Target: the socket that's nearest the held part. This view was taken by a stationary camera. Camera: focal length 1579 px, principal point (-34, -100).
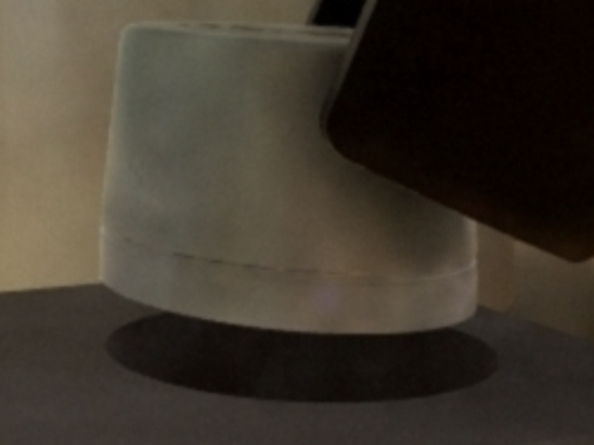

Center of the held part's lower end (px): (283, 285)
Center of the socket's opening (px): (297, 347)
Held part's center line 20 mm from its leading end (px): (293, 51)
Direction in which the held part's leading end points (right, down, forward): [-0.04, 1.00, -0.02]
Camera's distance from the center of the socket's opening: 14.3 cm
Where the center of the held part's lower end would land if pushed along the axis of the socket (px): (284, 347)
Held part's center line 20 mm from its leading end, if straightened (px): (279, 51)

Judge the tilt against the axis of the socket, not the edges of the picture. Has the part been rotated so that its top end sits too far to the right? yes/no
yes

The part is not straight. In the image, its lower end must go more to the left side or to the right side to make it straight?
right
